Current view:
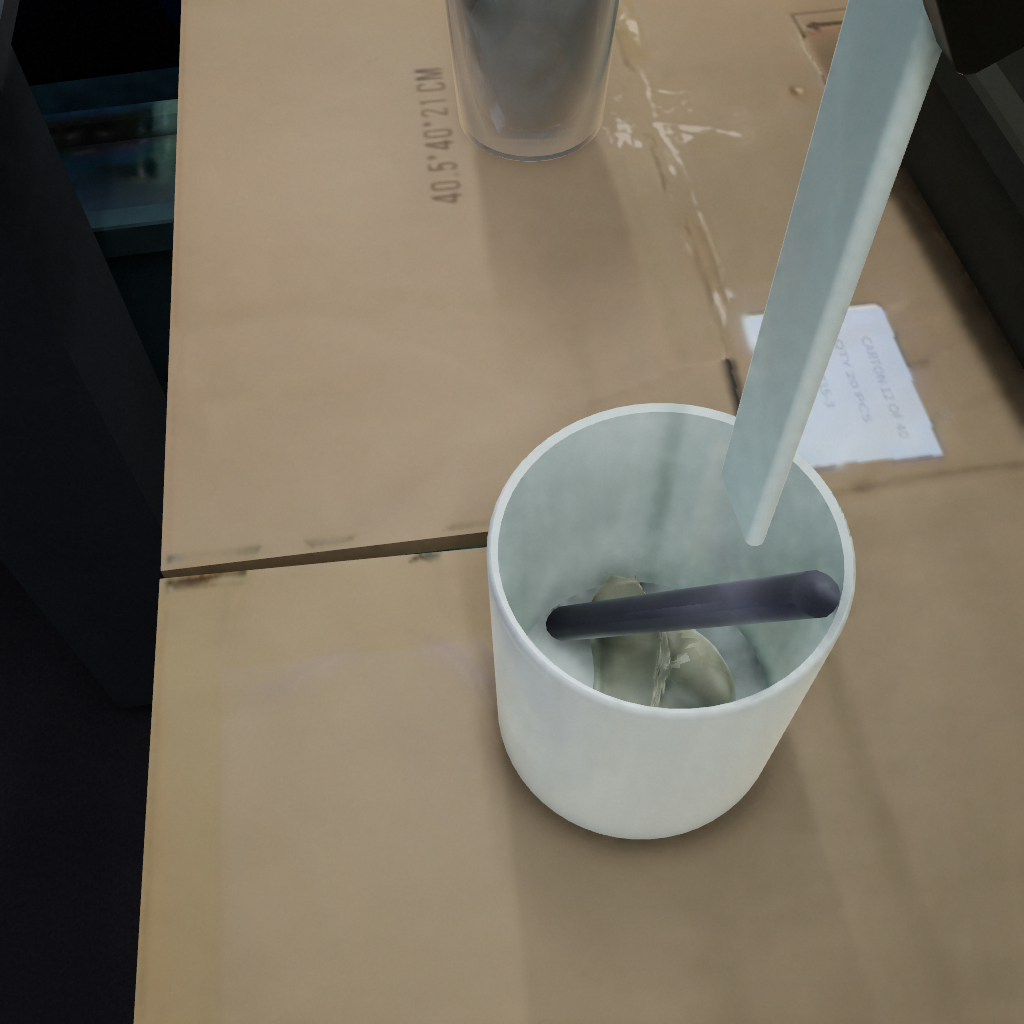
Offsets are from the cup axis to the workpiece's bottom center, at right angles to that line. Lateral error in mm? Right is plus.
12.8 mm
